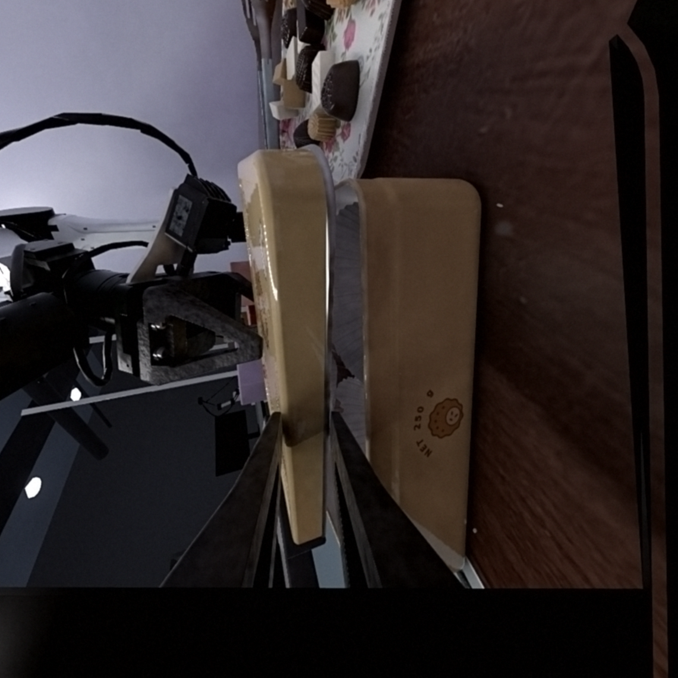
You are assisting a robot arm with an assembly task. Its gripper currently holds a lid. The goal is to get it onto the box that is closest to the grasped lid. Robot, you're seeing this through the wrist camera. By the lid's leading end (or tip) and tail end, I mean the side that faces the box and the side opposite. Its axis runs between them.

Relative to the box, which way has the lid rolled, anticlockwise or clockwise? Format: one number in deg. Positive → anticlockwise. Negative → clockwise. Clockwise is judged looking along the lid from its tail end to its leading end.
-17
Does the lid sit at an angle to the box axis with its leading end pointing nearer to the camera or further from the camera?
Nearer
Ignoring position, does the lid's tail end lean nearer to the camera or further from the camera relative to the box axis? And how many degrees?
Further, 3°
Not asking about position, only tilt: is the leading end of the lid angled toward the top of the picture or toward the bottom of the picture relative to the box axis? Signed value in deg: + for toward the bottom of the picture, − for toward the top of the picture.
-1
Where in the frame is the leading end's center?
(292, 341)
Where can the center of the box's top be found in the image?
(315, 369)
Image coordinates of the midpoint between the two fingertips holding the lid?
(306, 422)
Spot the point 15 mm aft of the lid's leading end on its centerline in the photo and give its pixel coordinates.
(267, 346)
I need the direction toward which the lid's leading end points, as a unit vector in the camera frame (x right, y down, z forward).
[0.97, -0.14, 0.22]
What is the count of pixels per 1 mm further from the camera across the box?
0.5
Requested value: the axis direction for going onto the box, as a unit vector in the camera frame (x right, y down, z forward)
[0.96, -0.11, 0.26]
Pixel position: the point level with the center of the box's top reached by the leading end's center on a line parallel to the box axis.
(310, 338)
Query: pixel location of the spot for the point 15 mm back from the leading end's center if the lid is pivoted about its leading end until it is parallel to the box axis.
(267, 345)
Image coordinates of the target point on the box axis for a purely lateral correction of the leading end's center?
(297, 373)
